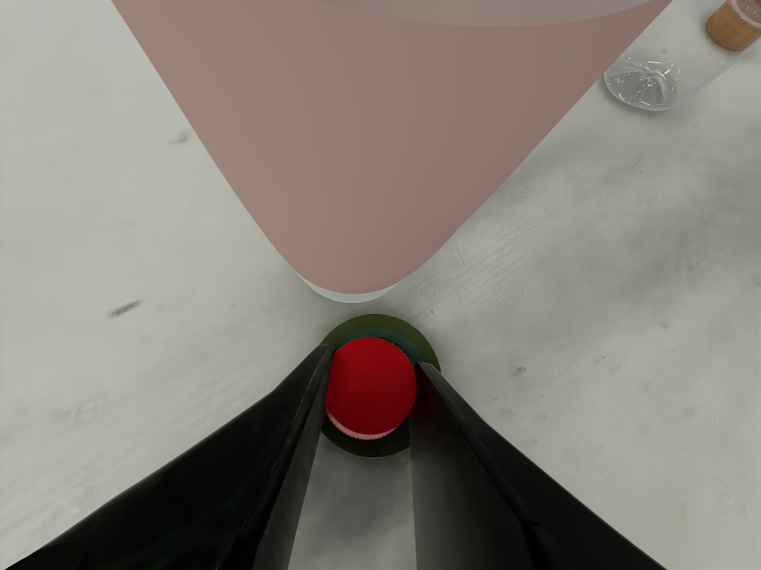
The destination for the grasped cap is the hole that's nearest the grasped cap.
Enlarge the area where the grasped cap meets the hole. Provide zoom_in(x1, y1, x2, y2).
zoom_in(280, 300, 450, 470)
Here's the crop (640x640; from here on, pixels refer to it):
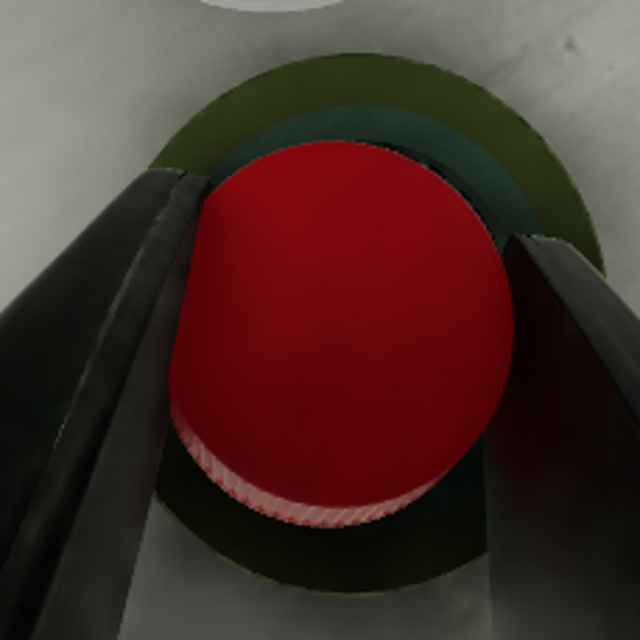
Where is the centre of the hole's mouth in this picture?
(362, 308)
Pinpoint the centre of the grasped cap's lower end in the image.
(328, 337)
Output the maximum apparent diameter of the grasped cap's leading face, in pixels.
348 px
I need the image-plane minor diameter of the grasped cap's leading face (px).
330 px
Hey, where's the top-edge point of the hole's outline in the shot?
(362, 140)
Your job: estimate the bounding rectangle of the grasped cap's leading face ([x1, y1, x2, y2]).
[159, 179, 490, 525]
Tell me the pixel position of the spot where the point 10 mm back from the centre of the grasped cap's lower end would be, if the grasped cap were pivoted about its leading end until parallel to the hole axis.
(336, 351)
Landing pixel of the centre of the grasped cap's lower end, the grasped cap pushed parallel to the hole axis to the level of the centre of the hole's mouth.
(322, 325)
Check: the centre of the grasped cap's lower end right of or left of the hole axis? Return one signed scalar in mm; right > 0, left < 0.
-4.1
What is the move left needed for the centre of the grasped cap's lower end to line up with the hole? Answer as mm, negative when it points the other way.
-4.1
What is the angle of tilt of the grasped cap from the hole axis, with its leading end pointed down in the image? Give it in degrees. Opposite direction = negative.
20.5
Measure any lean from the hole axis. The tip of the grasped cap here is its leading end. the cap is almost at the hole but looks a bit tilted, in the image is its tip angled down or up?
its tip is angled down.
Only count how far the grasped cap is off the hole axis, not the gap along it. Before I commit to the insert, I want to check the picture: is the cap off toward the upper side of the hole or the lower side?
It's off toward the lower side in the picture.
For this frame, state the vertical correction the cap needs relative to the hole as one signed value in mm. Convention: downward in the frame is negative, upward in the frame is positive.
+1.7 mm
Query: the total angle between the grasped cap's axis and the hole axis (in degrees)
20.6°
